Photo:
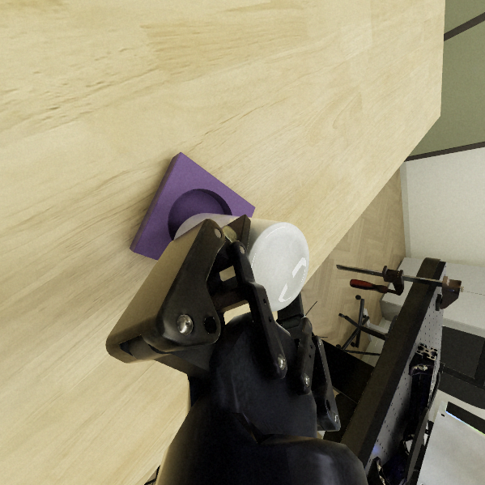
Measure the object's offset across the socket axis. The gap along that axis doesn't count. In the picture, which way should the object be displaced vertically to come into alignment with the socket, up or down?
Up
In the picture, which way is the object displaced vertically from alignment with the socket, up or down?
Down
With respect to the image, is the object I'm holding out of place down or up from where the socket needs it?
down
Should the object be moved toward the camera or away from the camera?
toward the camera
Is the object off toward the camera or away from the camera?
away from the camera
